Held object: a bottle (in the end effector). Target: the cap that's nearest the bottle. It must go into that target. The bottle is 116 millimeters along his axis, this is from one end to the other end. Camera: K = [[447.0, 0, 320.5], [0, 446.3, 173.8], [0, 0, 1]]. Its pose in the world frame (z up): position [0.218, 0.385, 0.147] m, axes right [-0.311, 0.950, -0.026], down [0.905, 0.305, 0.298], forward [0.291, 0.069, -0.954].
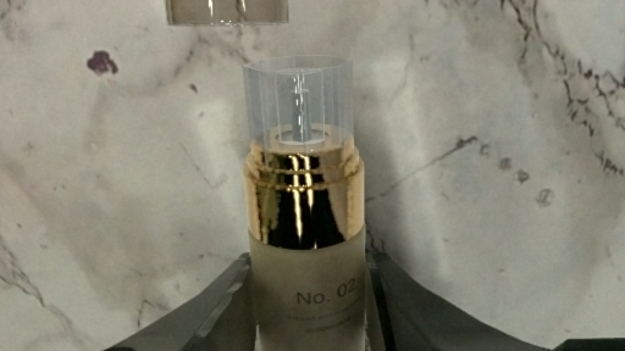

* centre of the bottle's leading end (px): (298, 62)
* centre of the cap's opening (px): (229, 25)
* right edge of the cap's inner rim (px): (285, 24)
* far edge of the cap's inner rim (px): (233, 26)
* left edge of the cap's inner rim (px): (171, 26)
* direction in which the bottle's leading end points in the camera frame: [-0.03, -0.92, -0.38]
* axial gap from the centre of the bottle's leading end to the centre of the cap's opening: 9.5 mm
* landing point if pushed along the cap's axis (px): (296, 22)

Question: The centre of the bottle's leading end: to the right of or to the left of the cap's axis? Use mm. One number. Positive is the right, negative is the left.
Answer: 17.5

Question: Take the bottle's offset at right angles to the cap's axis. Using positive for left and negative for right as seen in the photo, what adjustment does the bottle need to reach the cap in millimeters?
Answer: +17.5 mm

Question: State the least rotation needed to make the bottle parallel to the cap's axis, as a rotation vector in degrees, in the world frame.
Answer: [2, -5, -1]

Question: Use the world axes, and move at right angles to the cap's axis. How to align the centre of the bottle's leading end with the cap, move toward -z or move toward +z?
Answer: -z

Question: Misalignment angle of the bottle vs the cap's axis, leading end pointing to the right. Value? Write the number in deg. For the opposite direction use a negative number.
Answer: -2

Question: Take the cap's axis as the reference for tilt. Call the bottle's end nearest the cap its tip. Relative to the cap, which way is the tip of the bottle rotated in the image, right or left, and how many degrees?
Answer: Left, 2 degrees

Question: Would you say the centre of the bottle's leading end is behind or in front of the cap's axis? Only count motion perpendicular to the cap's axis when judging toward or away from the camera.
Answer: in front

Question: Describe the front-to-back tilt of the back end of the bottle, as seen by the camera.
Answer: Leaning away from the camera

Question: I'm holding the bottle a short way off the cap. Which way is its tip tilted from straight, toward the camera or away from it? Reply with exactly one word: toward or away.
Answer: toward
